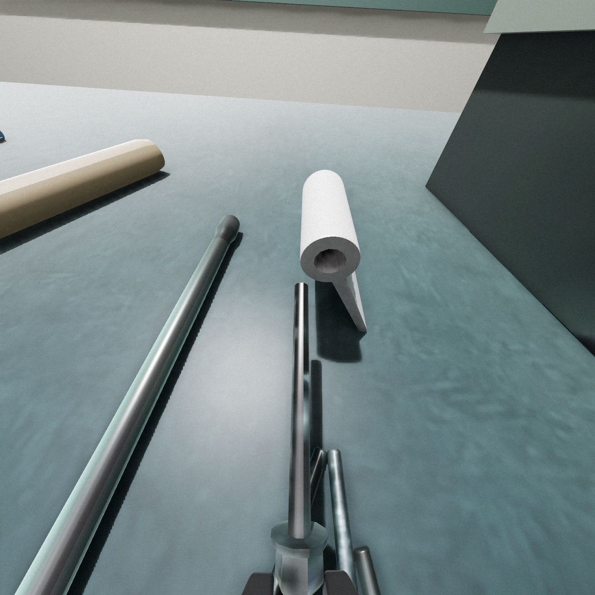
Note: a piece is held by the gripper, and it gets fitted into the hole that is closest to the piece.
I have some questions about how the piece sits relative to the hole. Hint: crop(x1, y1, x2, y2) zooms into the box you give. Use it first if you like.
crop(200, 230, 400, 430)
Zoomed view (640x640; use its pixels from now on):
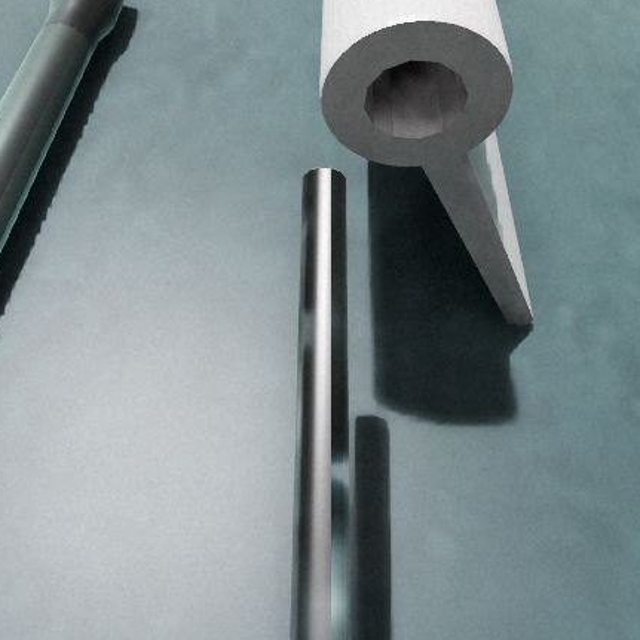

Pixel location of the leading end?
[323, 175]

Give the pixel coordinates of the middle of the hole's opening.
[415, 101]

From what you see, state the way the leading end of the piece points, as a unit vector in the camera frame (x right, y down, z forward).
[0.02, -0.87, 0.48]

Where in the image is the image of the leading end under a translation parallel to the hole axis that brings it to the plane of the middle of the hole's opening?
[324, 145]

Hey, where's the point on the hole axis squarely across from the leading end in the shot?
[418, 132]

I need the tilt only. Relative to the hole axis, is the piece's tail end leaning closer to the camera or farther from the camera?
farther

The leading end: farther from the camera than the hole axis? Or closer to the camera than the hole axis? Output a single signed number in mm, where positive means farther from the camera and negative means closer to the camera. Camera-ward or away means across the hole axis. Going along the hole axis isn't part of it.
5.4

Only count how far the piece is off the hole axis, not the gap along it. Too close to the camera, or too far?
Too far.
